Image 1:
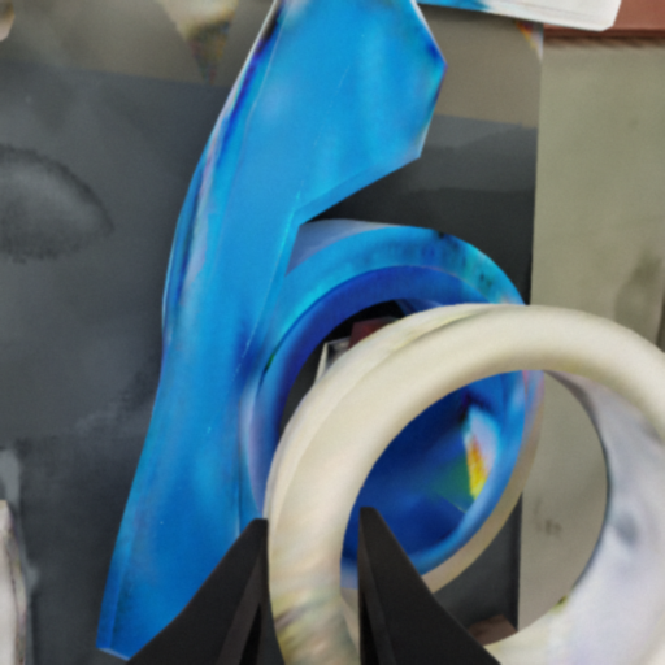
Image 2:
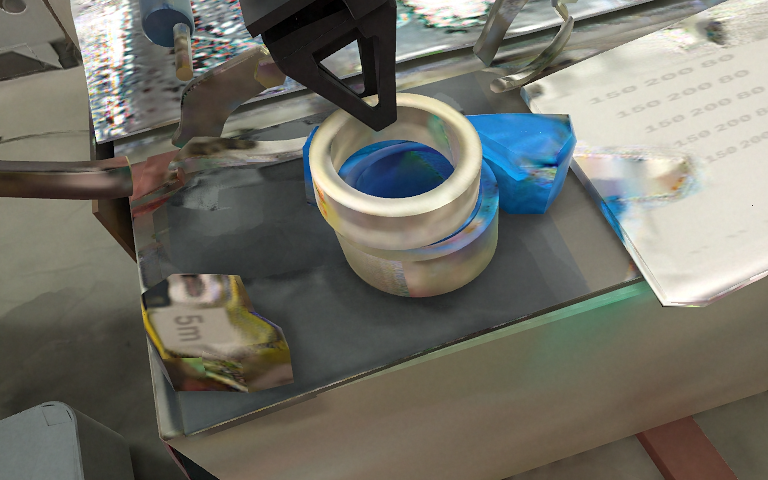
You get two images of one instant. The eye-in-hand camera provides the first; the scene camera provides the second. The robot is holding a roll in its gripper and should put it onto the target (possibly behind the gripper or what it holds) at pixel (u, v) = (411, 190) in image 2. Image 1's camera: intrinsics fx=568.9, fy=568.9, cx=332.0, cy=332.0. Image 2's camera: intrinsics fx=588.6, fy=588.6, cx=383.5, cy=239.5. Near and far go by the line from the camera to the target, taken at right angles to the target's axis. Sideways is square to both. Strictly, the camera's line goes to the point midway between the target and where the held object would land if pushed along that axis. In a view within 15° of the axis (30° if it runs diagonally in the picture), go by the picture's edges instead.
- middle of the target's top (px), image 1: (397, 432)
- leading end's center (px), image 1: (472, 505)
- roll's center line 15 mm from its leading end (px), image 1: (506, 532)
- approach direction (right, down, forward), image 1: [-0.33, -0.14, 0.93]
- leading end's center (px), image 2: (396, 182)
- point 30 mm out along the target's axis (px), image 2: (409, 159)
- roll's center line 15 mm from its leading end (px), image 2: (395, 164)
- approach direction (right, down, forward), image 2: [0.07, 0.54, 0.84]
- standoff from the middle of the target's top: 23.5 mm
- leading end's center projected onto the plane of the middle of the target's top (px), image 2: (398, 206)
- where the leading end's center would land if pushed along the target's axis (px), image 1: (424, 469)

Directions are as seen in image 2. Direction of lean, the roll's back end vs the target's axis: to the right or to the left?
right

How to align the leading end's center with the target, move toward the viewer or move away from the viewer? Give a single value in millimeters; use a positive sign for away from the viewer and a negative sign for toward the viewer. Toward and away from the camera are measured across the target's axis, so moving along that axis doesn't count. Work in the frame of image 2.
+11.1

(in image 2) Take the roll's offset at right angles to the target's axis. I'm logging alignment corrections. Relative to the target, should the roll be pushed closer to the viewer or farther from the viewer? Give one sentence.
It should be pushed farther from the viewer.

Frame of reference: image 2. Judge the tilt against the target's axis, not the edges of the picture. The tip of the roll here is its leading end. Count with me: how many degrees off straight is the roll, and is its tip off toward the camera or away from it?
6 degrees, toward the camera.

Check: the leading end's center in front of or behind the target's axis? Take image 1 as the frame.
behind

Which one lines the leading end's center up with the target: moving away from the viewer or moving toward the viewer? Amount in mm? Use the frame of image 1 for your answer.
toward, 13.7 mm
